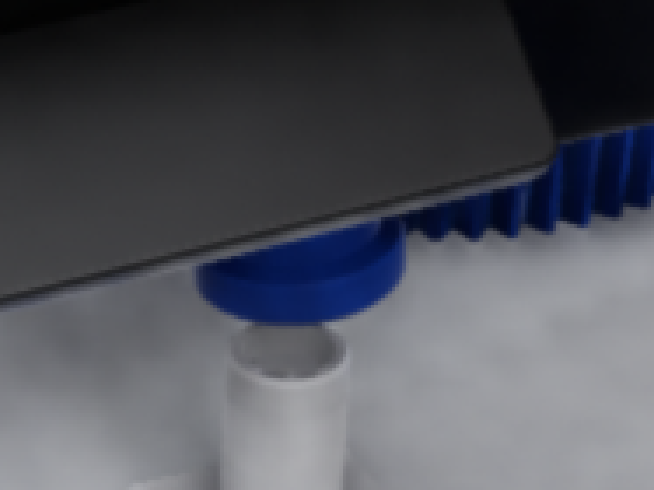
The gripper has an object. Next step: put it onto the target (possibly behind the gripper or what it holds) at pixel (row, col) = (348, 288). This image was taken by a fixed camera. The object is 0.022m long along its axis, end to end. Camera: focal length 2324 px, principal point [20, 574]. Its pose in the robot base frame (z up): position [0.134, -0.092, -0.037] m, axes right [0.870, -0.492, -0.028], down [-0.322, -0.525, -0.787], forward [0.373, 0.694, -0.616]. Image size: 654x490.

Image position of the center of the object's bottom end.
[299, 273]
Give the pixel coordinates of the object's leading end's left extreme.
[193, 278]
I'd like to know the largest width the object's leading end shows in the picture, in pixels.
213 px
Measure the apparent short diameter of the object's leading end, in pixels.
108 px
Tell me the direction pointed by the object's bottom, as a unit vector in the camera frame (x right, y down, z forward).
[0.12, 0.79, 0.60]
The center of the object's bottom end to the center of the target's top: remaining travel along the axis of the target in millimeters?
3 mm
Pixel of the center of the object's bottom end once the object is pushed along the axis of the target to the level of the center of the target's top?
[297, 309]
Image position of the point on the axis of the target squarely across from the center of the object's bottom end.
[290, 311]
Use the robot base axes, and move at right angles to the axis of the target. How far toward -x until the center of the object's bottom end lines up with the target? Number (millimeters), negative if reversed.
+3
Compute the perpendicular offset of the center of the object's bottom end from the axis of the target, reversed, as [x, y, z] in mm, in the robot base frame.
[-3.3, -3.7, 0.0]
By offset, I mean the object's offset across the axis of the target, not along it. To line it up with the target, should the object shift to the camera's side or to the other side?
the camera's side
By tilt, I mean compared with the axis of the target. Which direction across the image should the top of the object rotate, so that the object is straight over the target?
Right
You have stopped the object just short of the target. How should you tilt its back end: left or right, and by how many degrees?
Right, 5°
